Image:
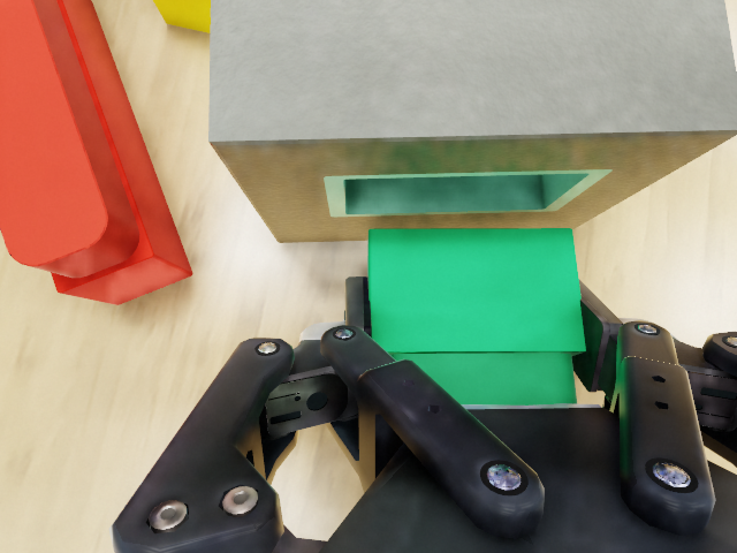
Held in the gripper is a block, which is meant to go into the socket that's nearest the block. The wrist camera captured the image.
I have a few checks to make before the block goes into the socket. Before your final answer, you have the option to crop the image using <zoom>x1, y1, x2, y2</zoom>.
<zoom>230, 70, 690, 530</zoom>
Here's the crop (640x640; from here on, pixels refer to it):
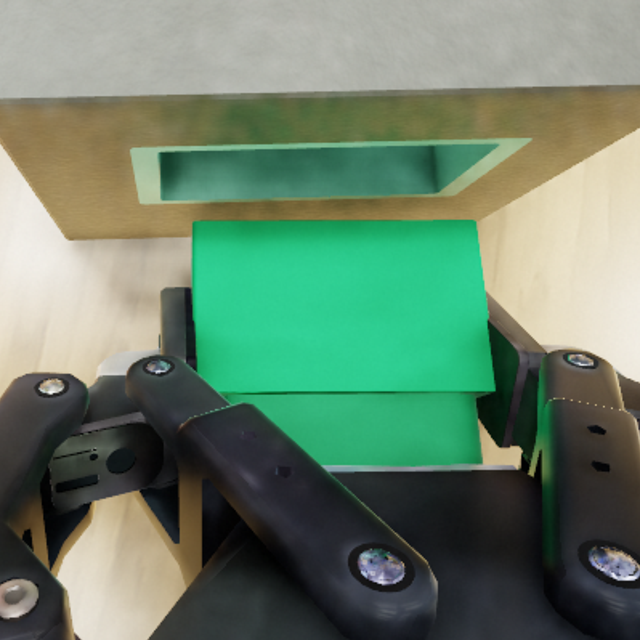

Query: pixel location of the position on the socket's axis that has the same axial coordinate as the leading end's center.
(316, 217)

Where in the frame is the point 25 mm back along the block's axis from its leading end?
(328, 345)

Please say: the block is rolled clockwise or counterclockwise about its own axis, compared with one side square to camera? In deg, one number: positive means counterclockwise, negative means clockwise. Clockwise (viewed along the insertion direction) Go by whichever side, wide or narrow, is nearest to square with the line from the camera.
-12

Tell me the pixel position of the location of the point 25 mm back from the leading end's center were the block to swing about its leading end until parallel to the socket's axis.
(328, 346)

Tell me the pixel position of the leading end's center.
(321, 243)

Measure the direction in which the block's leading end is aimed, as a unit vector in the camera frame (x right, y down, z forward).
[-0.01, -0.96, 0.28]

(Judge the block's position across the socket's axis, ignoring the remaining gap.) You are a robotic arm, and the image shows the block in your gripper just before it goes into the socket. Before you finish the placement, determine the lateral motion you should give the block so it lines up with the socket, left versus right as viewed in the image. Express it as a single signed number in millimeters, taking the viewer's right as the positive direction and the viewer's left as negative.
-0.8 mm

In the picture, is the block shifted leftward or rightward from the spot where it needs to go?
It's shifted rightward.

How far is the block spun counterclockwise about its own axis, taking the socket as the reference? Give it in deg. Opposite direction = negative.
1

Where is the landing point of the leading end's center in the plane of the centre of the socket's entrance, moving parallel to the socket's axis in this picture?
(319, 207)

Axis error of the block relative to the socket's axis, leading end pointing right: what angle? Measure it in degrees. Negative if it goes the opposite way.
0

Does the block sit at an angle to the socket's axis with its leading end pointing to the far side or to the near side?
far side

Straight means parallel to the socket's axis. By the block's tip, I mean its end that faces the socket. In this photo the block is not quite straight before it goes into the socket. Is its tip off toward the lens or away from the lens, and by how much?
Away from the lens, 7°

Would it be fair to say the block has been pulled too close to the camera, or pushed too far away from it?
pushed

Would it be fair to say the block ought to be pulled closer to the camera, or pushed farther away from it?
pulled
